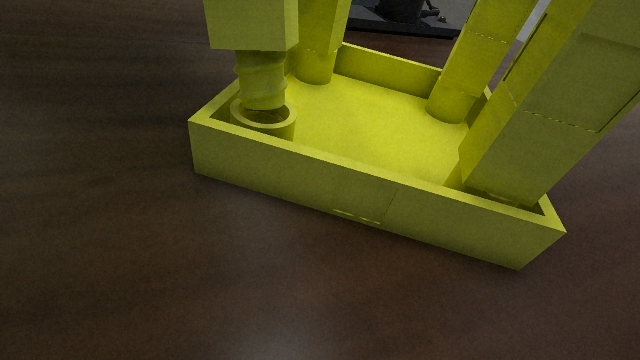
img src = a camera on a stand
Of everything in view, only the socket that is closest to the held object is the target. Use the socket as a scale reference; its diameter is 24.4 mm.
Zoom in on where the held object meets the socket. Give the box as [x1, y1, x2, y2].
[180, 0, 380, 200]
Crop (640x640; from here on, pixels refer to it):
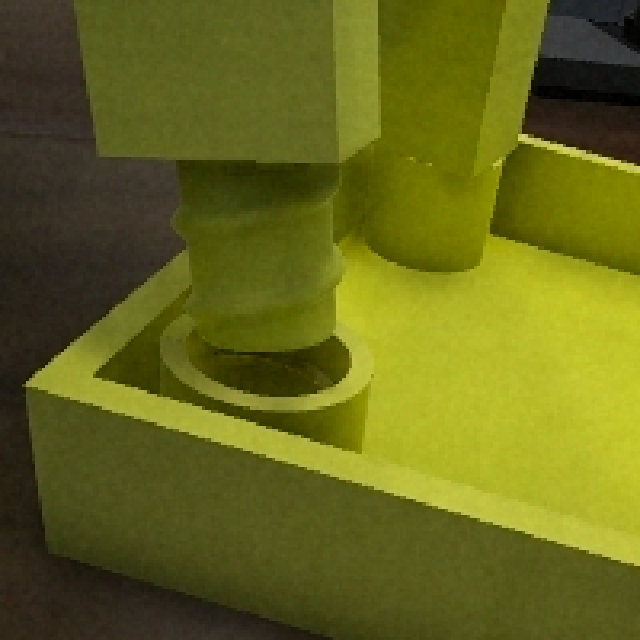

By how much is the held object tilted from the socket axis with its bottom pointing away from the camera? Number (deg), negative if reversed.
-12

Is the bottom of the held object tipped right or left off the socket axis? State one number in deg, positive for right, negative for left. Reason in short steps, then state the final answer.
Bottom at [267, 331]
30 mm back along its center line: [248, 105]
If it were straight, that would be at [280, 119]
The difference has a component of 33.3 px left
At about 7.96 px/mm, that's 33.3 / 7.96 = 4.2 mm
Its rear end leans asin(4.2 / 30) = 8° that way, so its bottom points right
Answer: +8

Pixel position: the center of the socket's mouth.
[269, 351]

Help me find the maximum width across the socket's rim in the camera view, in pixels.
166 px

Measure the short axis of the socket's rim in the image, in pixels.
83 px

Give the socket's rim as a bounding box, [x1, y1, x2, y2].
[186, 311, 350, 396]

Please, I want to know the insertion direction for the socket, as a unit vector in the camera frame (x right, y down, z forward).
[-0.18, 0.72, 0.67]

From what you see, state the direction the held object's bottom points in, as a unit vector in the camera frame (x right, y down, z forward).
[-0.02, 0.85, 0.52]

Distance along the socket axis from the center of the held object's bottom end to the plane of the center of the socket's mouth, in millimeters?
3.7 mm

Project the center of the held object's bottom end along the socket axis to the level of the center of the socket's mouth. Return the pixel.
[266, 353]
